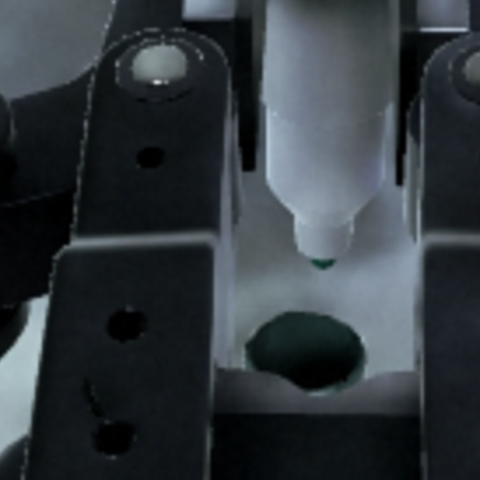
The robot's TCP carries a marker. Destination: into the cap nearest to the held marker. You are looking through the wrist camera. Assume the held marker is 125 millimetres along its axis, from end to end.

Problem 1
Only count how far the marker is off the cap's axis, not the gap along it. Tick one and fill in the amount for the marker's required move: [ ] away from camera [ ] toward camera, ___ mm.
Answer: Away from camera, 2.4 mm

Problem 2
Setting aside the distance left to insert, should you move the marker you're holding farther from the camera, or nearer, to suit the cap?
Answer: Farther

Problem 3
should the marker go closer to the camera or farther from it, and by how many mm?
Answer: farther from the camera, 2.4 mm

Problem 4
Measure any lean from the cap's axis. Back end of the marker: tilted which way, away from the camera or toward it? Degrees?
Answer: Toward the camera, 6°

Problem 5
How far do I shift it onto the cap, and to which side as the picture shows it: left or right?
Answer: 2.2 mm to the left

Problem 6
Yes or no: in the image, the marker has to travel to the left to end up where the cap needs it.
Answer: Yes
